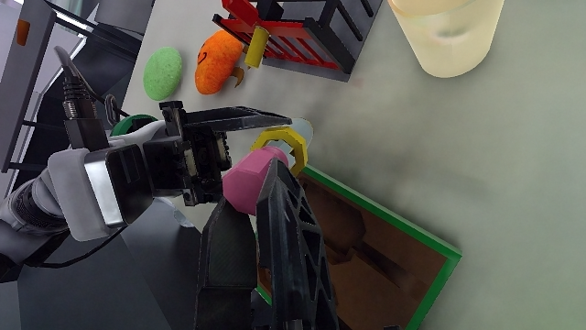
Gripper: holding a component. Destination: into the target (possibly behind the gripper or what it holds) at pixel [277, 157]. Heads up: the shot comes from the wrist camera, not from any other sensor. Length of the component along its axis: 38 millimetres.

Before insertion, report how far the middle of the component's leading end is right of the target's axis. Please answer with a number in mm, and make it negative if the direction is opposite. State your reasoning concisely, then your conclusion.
Leading end at (273, 159), target at (277, 157)
Gap along the axis ≈ 7.1 mm
Pushed straight in, it lands at (276, 156)
Its miss has a component of 0.4 px left
Scale that way ≈ 1.5 px/mm
Offset = 0.4 / 1.5 = 0.3 mm
=> -0.3
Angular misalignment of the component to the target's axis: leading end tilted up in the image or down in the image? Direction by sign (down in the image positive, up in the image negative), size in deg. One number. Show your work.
Leading end at (273, 159)
30 mm back along its center line: (253, 185)
If it were straight, that would be at (258, 177)
The difference has a component of 8.7 px down in the image
At about 1.8 px/mm, that's 8.7 / 1.8 = 4.8 mm
Its rear end leans asin(4.8 / 30) = 9° that way, so its leading end points up in the image
=> -9
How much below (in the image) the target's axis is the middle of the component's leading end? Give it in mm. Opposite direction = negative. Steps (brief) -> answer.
Leading end at (273, 159), target at (277, 157)
Gap along the axis ≈ 7.1 mm
Pushed straight in, it lands at (276, 156)
Its miss has a component of 1.1 px up in the image
Scale that way ≈ 1.47 px/mm
Offset = 1.1 / 1.47 = 0.7 mm
=> -0.7
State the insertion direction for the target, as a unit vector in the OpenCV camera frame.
[0.19, -0.32, 0.93]
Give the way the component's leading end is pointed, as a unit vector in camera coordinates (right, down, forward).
[0.29, -0.46, 0.84]
